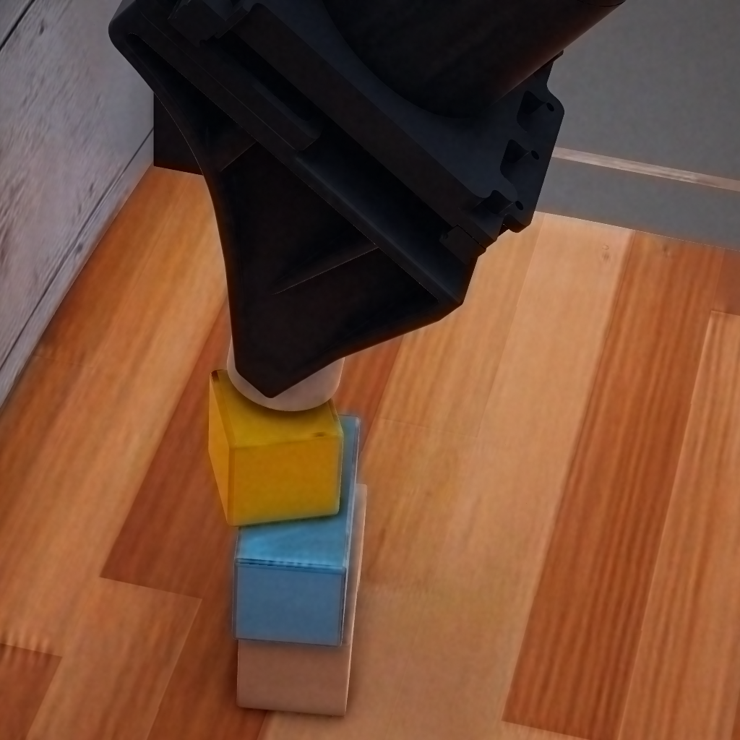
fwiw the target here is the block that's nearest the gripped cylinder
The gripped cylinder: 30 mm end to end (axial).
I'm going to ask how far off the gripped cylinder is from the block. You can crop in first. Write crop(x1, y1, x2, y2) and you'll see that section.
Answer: crop(130, 230, 430, 530)
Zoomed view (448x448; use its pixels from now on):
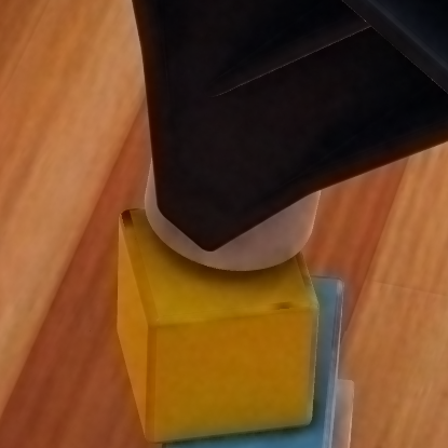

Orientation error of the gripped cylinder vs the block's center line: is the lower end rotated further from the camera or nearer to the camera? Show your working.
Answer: If it were straight, the gripped cylinder would be seen about 49° from end-on
It's seen about 48° from end-on
Its upper end leans 49 - 48 = 1° nearer to the camera, so its lower end points further from the camera
Final answer: Further

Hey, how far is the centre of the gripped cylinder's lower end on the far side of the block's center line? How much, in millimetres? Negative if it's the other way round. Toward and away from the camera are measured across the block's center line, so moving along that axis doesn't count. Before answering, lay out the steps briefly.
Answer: Lower end at (228, 214), block at (218, 254)
Gap along the axis ≈ 4.2 mm
Pushed straight on, it lands at (227, 232)
Its miss has a component of 22.2 px further from the camera
Scale that way ≈ 3.88 px/mm
Offset = 22.2 / 3.88 = 5.7 mm
Final answer: +5.7

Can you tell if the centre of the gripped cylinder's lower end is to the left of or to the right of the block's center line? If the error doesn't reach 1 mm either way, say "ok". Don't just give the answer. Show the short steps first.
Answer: Lower end at (228, 214), block at (218, 254)
Gap along the axis ≈ 4.2 mm
Pushed straight on, it lands at (227, 232)
Its miss has a component of 8.3 px to the right
Scale that way ≈ 5.86 px/mm
Offset = 8.3 / 5.86 = 1.4 mm
Final answer: Right

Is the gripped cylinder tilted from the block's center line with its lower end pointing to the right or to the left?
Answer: Left

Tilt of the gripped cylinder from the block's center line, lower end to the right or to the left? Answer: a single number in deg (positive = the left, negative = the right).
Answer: +6

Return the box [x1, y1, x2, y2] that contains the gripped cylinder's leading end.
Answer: [144, 156, 312, 274]

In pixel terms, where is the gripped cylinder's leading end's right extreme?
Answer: (312, 225)

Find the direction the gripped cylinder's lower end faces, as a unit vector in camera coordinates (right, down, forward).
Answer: [-0.17, 0.73, 0.67]

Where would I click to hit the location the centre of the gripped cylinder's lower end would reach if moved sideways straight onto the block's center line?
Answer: (219, 236)

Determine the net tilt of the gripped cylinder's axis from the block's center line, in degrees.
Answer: 7°
